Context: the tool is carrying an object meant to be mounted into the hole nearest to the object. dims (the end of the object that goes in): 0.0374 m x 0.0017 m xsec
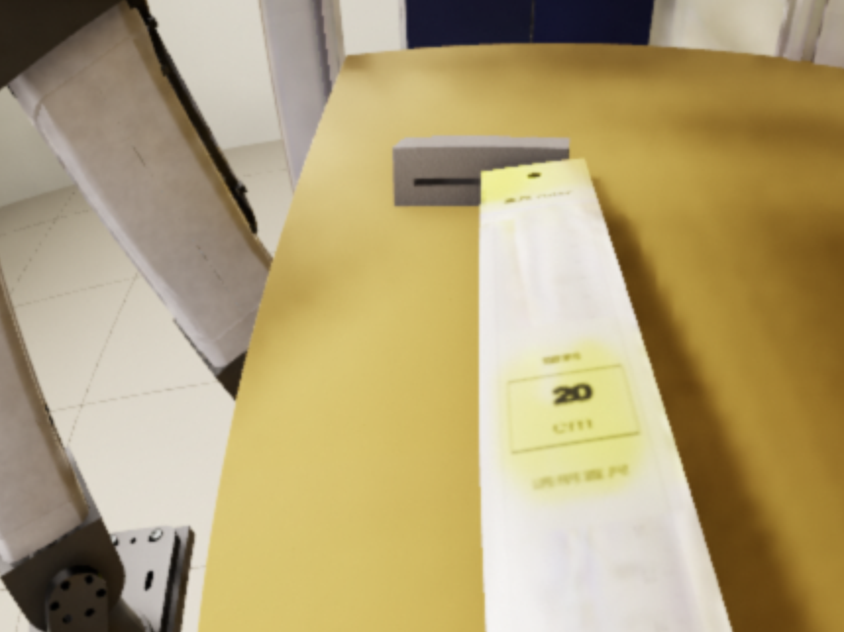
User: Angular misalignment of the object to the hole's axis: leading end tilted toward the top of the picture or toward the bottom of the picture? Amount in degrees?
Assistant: 8° up
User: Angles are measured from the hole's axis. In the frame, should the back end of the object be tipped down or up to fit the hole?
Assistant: up
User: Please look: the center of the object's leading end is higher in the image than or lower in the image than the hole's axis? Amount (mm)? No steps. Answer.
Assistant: 4.4 mm higher
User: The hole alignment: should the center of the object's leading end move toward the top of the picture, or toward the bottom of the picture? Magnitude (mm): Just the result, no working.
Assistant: 4.4 mm down
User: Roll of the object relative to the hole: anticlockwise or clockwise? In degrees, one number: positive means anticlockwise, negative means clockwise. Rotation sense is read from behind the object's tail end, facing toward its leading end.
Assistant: +9
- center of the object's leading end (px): [532, 165]
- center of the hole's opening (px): [465, 181]
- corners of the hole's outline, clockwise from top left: [413, 178], [517, 178], [517, 185], [413, 185]
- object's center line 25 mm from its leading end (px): [536, 189]
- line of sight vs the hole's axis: 15°
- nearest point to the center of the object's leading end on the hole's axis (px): [464, 182]
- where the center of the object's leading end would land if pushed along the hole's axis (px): [533, 164]
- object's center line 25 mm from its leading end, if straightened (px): [528, 179]
